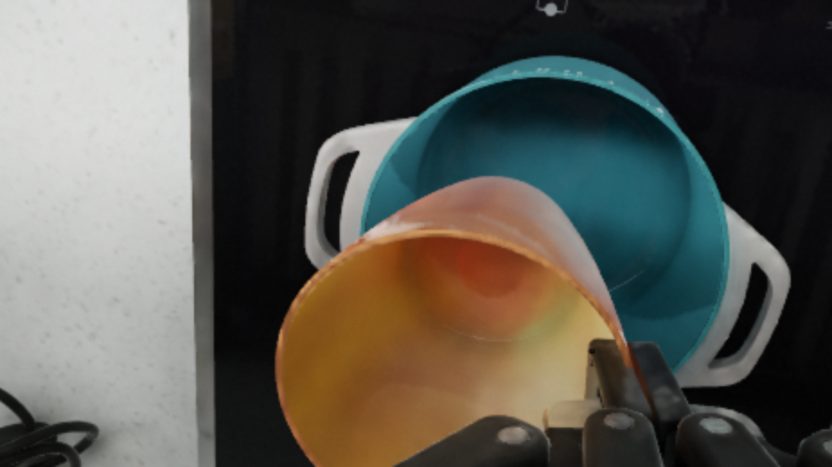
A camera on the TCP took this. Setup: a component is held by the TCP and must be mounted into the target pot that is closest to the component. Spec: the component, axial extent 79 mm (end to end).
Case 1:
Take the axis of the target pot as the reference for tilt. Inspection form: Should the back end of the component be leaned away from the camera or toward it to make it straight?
The back end should be leaned 4.4° toward the camera.

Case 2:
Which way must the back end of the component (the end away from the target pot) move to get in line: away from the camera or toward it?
Toward it

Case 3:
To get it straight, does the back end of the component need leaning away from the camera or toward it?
Toward the camera

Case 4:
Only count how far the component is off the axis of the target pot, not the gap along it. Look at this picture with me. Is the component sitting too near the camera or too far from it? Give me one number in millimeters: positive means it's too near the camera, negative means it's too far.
+1 mm

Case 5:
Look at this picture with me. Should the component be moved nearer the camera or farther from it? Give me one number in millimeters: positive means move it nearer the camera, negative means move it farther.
-1 mm

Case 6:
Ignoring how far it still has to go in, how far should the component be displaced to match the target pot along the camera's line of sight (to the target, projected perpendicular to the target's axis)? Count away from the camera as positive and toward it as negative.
+1 mm

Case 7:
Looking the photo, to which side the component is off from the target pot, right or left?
Left

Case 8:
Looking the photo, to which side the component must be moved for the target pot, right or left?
Right

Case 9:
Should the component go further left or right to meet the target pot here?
right
